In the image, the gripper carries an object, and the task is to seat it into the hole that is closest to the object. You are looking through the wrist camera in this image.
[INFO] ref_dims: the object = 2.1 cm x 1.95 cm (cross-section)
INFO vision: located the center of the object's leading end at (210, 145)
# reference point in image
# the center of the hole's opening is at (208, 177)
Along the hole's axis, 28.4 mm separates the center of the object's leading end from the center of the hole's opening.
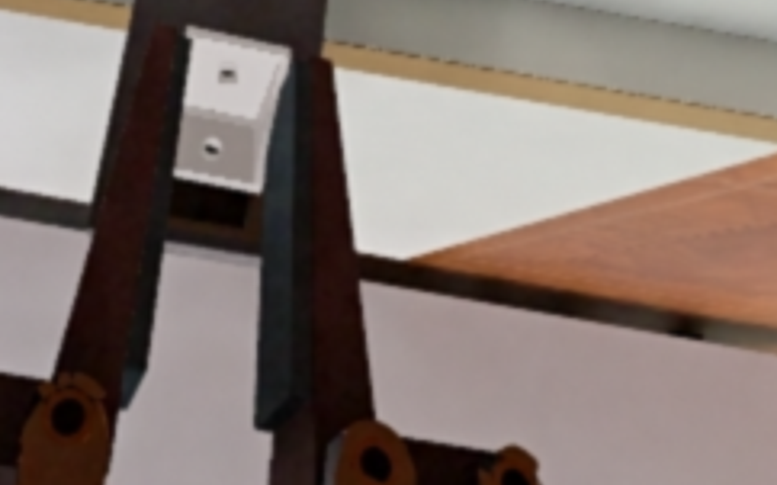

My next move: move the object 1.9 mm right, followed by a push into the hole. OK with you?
Not yet. Tilt the object's rear end 9° left and 24° down in the image, pivoting on its leading end. Then make that move, and guide it straight in.

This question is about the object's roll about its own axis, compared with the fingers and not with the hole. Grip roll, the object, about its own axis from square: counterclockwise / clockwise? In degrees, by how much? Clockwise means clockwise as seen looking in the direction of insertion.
0°
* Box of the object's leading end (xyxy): [155, 100, 260, 193]
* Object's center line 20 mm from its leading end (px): (235, 78)
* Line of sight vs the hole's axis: 13°
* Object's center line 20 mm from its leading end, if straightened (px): (220, 116)
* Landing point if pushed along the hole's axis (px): (201, 175)
